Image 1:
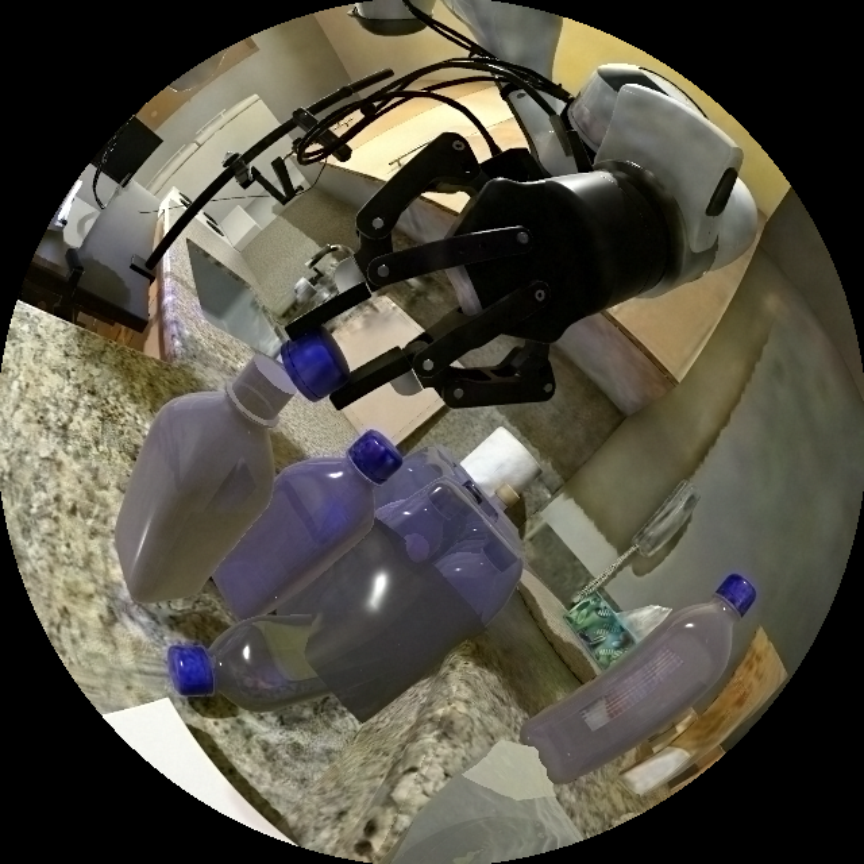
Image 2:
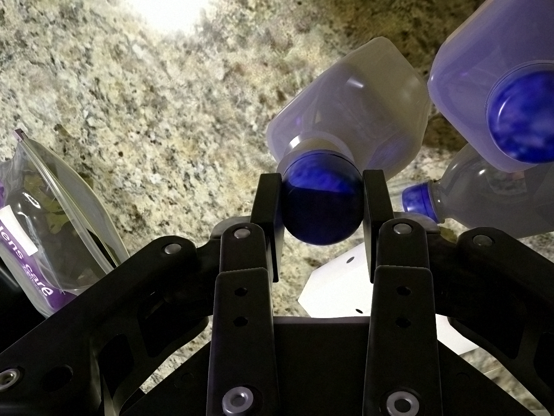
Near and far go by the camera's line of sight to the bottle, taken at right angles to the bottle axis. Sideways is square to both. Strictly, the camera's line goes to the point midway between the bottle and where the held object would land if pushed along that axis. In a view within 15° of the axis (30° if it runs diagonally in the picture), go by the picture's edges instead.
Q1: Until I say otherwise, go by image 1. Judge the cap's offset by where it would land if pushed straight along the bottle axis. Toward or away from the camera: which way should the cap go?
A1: Toward the camera

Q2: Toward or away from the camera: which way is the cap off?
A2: Away from the camera

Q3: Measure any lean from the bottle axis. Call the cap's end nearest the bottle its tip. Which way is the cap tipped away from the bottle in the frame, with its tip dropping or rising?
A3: rising

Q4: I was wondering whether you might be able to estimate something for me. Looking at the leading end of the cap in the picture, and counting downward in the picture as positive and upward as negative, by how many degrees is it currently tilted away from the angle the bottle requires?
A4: -14°

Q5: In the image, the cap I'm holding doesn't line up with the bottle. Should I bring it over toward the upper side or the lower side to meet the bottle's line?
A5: upper
